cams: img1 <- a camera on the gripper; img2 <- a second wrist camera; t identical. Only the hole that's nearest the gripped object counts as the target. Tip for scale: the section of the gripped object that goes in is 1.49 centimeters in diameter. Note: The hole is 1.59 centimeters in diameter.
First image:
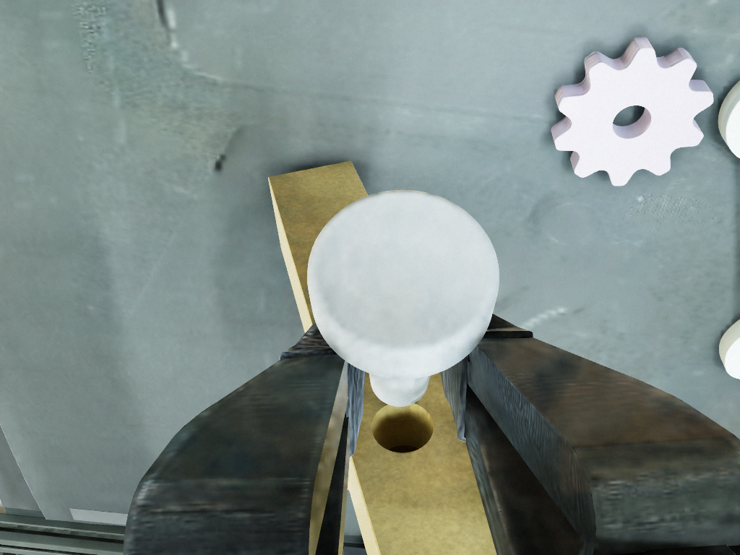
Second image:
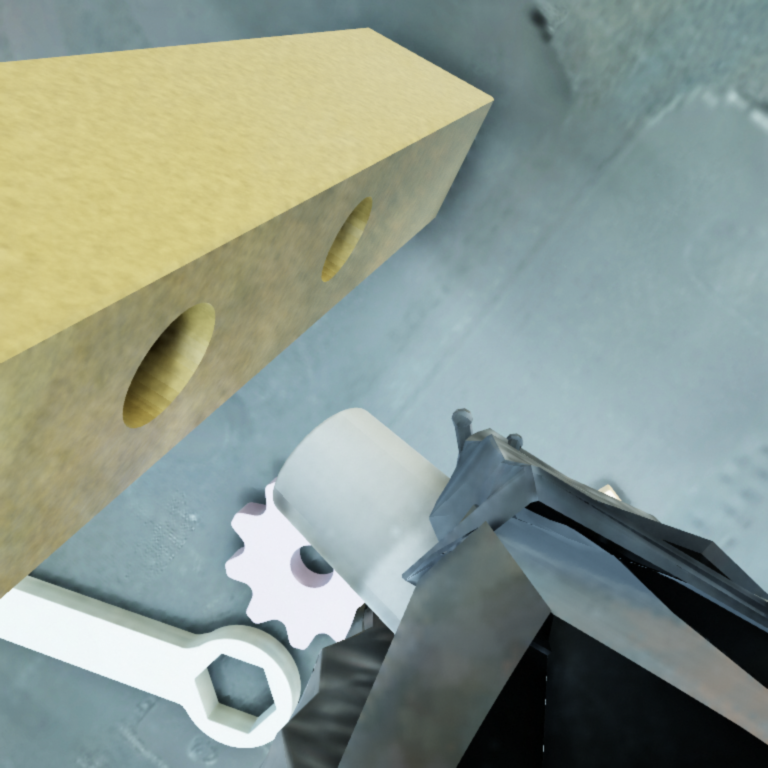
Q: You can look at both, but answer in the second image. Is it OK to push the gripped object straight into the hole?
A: No. Tilt the gripped object's back end 10° up in the image and 18° away from the camera, pivoting on its leading end. Then guide it straight in.
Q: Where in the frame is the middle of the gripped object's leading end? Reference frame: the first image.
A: (399, 378)
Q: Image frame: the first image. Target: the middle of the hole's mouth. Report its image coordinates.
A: (402, 426)
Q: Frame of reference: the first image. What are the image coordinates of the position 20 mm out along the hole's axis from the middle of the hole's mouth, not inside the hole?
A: (400, 375)
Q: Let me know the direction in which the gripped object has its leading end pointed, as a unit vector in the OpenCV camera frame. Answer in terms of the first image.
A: [0.03, 0.47, 0.88]
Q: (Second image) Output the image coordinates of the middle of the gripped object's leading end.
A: (321, 458)
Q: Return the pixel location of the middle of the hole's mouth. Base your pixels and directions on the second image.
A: (171, 365)
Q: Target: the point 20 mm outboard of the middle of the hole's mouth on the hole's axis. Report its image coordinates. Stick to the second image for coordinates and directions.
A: (327, 462)
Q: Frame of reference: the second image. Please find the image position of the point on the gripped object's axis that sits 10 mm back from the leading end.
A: (388, 520)
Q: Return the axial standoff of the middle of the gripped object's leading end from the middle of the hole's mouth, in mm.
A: 19.3 mm
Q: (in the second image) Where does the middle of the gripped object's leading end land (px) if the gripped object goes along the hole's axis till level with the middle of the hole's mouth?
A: (170, 364)
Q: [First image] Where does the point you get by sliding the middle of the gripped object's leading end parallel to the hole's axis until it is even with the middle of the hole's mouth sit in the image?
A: (401, 427)
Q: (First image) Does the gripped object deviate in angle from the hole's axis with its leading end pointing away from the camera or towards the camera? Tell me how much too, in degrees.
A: away, 21°
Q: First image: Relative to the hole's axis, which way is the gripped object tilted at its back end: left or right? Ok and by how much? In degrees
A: right, 1°
